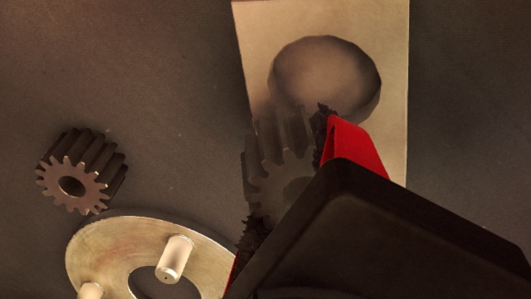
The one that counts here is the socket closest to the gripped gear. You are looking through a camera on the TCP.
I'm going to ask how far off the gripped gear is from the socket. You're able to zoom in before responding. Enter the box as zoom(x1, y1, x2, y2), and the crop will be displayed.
zoom(190, 0, 470, 280)
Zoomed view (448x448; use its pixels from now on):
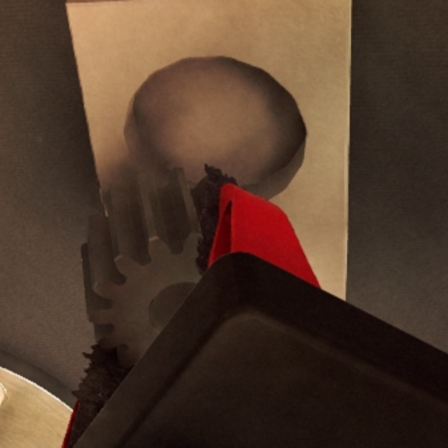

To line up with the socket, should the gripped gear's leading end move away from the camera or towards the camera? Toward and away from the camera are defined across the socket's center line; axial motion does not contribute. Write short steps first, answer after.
Leading end at (168, 241), socket at (213, 138)
Gap along the axis ≈ 17.8 mm
Pushed straight in, it lands at (180, 198)
Its miss has a component of 65.8 px away from the camera
Scale that way ≈ 3.32 px/mm
Offset = 65.8 / 3.32 = 19.8 mm
=> towards

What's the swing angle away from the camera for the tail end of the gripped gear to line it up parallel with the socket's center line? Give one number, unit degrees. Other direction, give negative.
5

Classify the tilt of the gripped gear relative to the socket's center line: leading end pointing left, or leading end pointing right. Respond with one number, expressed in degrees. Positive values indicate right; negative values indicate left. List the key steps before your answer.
Leading end at (168, 241)
20 mm back along its center line: (180, 294)
If it were straight, that would be at (153, 296)
The difference has a component of 25.7 px right
At about 4.49 px/mm, that's 25.7 / 4.49 = 5.7 mm
Its tail end leans asin(5.7 / 20) = 17° that way, so its leading end points left
=> -17
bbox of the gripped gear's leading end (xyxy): [80, 166, 255, 307]
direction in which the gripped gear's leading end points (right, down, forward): [-0.09, -0.59, 0.80]
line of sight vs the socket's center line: 33°
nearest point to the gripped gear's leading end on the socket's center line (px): (202, 180)
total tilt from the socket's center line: 17°
